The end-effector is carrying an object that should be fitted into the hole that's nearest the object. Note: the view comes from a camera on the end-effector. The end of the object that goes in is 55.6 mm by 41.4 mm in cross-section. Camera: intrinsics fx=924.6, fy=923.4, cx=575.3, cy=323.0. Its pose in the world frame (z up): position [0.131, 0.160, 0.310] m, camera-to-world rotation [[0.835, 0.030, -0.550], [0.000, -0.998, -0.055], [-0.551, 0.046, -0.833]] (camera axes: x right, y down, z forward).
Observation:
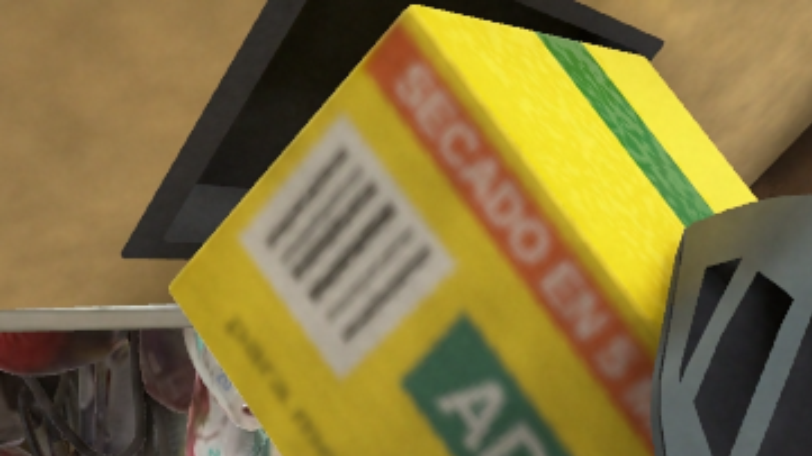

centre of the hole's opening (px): [429, 135]
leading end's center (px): [433, 151]
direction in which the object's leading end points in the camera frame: [-0.60, -0.79, 0.13]
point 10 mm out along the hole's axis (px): [469, 190]
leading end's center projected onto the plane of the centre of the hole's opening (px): [405, 112]
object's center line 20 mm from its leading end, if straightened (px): [524, 274]

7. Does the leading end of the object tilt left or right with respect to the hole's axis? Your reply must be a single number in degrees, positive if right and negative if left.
-0.9

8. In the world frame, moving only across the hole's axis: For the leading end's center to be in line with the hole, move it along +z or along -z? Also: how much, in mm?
6.5 mm -z

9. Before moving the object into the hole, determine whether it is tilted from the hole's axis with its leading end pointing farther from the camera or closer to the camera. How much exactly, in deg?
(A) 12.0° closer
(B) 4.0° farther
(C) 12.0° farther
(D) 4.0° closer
A

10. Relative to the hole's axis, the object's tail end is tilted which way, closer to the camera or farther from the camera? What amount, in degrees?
12.0° farther

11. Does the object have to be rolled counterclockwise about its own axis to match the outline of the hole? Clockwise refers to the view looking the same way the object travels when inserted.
yes

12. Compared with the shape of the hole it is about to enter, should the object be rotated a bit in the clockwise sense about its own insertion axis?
No

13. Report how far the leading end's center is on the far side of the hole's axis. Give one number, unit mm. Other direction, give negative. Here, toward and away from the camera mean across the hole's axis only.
-7.0

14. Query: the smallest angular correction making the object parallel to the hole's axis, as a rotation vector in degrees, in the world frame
[-8, -7, 5]

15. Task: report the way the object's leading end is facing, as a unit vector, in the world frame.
[-0.60, 0.78, 0.19]
